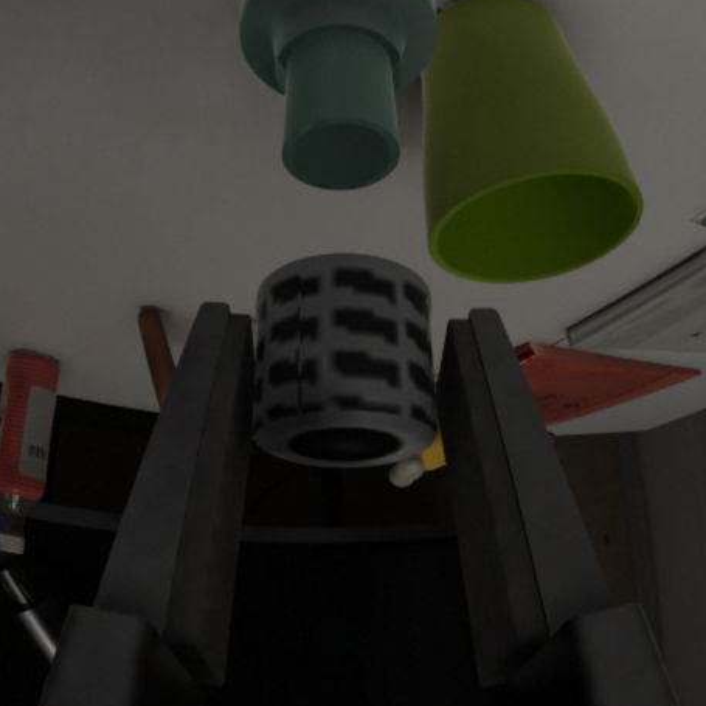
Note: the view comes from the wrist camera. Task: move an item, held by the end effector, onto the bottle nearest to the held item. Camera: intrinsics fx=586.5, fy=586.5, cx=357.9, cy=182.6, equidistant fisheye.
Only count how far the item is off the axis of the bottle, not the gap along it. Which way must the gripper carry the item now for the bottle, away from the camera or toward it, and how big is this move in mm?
Toward the camera, 7 mm.
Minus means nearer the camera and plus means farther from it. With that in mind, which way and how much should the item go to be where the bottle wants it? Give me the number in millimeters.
-7 mm
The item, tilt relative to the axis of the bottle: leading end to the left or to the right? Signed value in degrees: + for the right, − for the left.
+1
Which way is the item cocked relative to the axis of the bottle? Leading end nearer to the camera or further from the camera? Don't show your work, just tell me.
Further
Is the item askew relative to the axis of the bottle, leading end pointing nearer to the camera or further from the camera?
Further
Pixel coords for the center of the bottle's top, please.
x=340, y=156
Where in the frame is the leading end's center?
x=343, y=304
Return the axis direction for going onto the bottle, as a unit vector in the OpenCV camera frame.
[-0.03, -0.82, 0.58]
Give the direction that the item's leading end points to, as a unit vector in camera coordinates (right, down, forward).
[-0.02, -0.72, 0.69]
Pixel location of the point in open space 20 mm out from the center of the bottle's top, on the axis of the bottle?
x=343, y=262
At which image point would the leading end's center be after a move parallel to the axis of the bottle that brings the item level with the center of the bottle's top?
x=341, y=180
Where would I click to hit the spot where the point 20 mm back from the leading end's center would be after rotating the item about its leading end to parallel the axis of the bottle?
x=347, y=429
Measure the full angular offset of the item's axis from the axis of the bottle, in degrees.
8°
